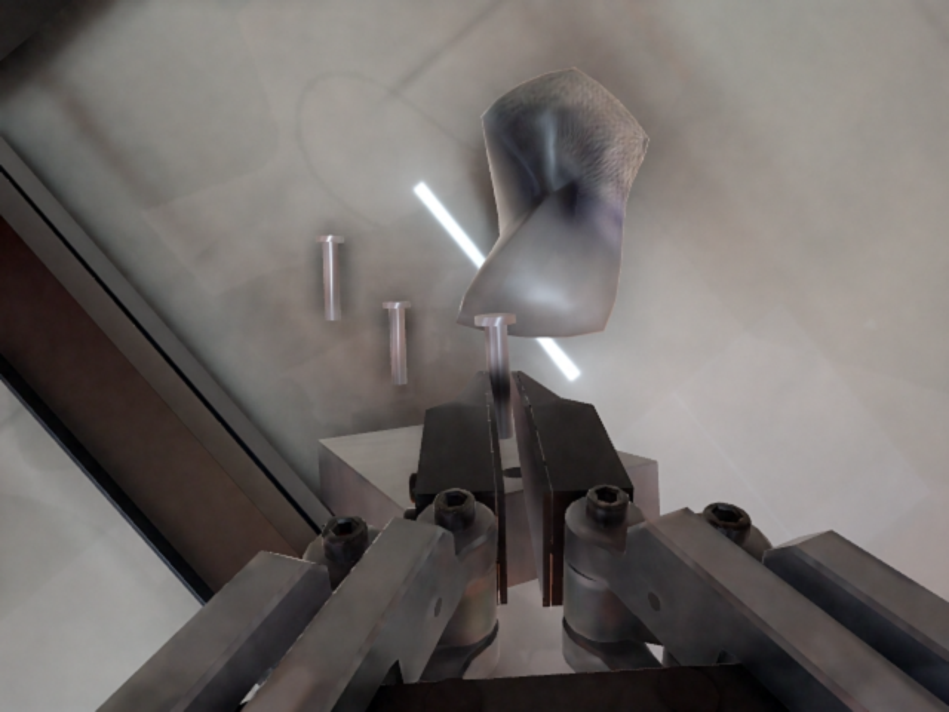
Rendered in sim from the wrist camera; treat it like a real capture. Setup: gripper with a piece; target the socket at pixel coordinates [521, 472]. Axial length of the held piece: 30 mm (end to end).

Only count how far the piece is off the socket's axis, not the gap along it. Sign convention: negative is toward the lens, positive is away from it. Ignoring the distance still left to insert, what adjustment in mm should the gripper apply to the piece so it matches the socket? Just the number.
-9
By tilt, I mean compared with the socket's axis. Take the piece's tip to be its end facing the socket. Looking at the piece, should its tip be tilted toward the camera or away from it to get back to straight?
toward
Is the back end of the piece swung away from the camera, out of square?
No
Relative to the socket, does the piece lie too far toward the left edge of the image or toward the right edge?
It lies too far toward the left edge.
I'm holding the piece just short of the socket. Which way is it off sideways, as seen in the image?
Left.
